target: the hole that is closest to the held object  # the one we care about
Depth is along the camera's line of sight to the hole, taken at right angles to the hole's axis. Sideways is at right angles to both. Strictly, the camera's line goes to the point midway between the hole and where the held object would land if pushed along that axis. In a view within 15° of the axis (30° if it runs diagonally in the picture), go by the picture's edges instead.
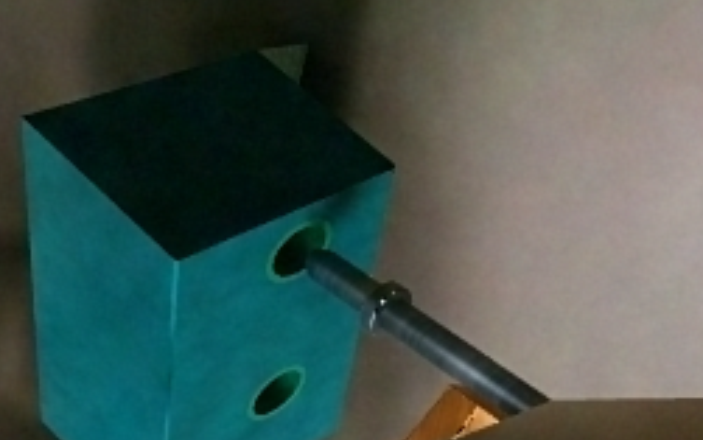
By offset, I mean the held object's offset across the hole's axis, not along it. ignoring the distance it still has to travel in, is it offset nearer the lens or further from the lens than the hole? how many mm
nearer the lens, 3.6 mm
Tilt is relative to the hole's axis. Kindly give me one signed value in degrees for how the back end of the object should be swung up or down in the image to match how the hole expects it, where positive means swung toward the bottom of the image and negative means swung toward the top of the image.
+5.8°
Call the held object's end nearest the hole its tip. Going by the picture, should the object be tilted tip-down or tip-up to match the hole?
tip-up
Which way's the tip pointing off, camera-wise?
Away from the camera.
